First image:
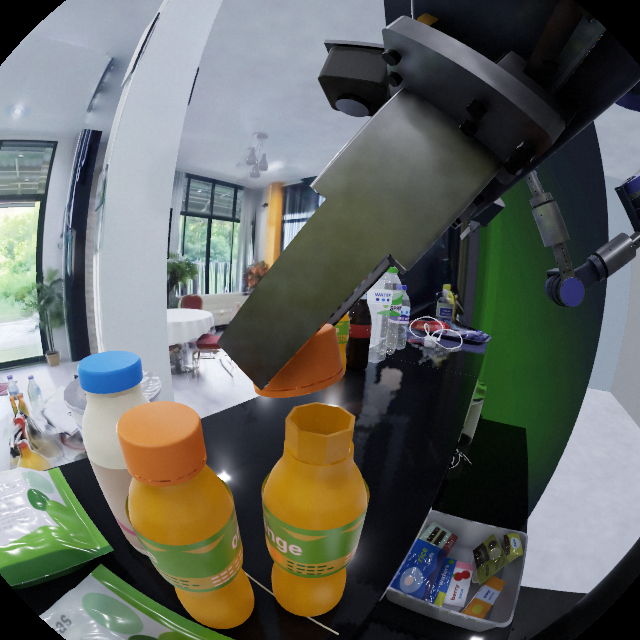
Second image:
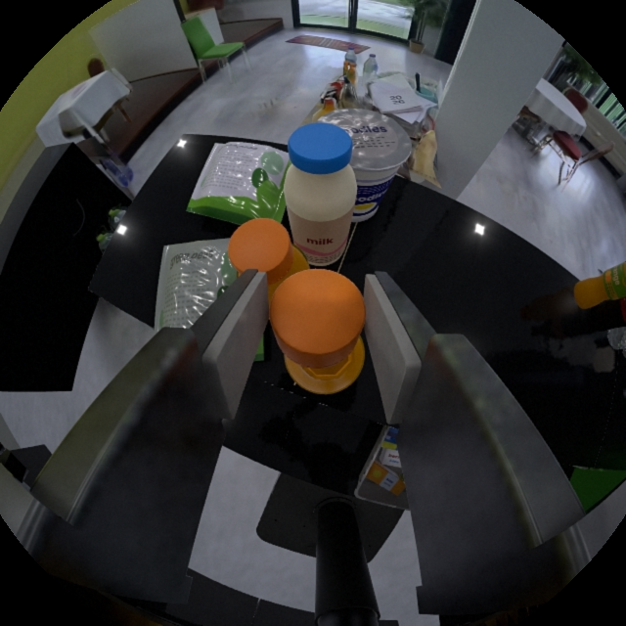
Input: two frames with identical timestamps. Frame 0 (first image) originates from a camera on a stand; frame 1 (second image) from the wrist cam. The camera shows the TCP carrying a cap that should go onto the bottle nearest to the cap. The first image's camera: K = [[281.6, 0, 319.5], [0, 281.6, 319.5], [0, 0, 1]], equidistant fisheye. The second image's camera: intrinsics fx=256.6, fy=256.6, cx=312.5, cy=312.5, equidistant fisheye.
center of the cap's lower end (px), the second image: [317, 328]
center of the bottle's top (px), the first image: [321, 417]
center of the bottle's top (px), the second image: [326, 350]
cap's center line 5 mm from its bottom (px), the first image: [296, 368]
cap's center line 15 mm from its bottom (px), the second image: [317, 310]
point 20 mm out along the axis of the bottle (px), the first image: [324, 369]
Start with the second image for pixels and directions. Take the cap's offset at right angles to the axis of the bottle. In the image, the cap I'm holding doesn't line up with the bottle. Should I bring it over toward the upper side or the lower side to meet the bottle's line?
lower
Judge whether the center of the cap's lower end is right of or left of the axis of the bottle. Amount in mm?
left, 4.0 mm
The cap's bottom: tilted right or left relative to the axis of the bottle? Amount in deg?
left, 1.1°
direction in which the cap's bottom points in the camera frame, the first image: [0.18, 0.98, 0.09]
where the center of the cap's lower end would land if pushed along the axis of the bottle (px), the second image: [317, 332]
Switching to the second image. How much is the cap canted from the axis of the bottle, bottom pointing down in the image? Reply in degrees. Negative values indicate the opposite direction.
14.6
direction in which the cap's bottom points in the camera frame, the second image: [0.00, 0.44, 0.90]
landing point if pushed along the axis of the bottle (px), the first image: [297, 418]
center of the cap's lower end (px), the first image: [299, 381]
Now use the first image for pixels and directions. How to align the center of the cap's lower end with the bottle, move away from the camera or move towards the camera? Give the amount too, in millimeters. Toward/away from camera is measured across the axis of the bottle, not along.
away, 1.8 mm
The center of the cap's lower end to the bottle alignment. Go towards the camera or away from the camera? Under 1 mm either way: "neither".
away
